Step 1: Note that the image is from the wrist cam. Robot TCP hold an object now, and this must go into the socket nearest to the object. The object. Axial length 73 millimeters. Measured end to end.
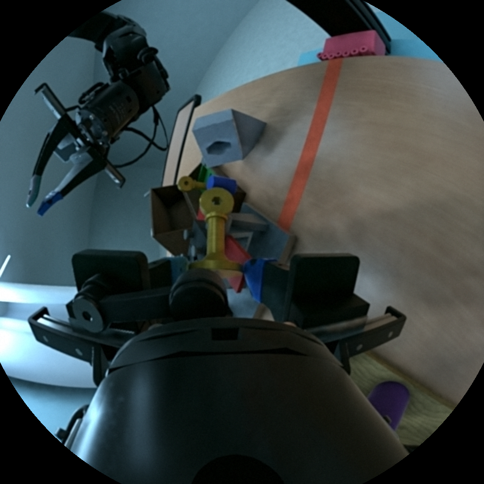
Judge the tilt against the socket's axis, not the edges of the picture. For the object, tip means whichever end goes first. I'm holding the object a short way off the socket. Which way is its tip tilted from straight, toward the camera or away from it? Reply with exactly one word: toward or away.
toward
